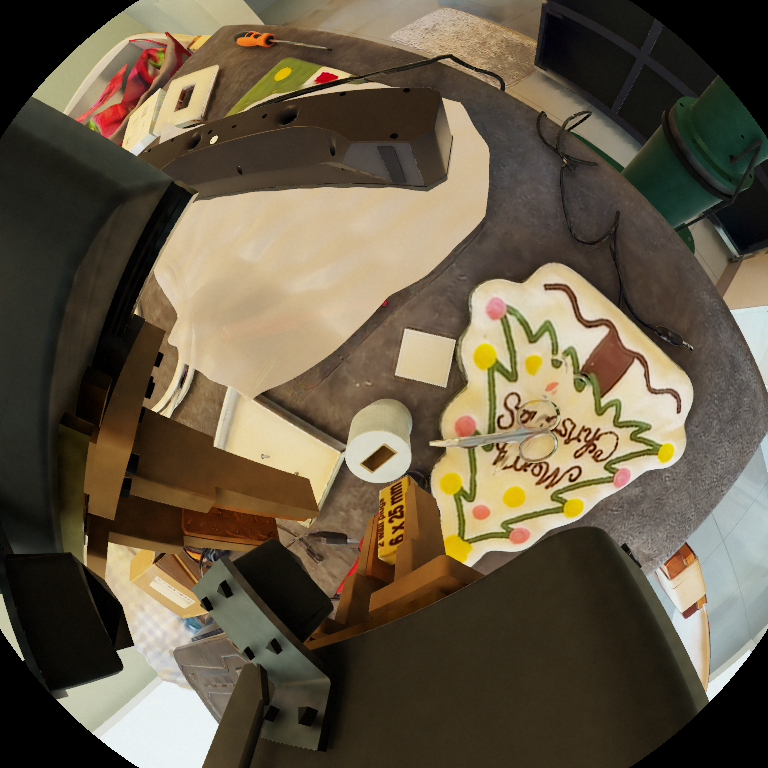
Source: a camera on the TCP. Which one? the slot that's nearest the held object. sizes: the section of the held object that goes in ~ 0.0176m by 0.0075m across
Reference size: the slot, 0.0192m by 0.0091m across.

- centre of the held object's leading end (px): [398, 485]
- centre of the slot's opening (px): [378, 458]
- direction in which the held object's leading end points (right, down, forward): [0.02, -0.40, 0.91]
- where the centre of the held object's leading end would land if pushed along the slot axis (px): [396, 447]
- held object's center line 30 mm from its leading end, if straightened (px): [399, 533]
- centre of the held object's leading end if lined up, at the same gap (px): [376, 497]

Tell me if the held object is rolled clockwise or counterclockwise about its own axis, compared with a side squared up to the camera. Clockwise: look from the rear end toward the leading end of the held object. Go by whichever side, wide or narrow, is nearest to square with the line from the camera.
counterclockwise

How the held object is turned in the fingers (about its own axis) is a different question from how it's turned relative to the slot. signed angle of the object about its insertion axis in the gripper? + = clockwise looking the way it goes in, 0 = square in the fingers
+12°

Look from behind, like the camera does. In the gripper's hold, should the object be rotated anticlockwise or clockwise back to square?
It should be rotated anticlockwise by 12 degrees.

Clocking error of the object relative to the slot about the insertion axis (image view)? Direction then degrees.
CW 9 deg

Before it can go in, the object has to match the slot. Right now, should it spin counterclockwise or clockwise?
counterclockwise

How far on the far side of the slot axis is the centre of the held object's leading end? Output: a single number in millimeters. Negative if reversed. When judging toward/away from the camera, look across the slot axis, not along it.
-8

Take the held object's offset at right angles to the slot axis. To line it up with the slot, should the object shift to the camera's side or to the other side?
the other side

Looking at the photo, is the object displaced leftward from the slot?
No

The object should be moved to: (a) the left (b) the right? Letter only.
a
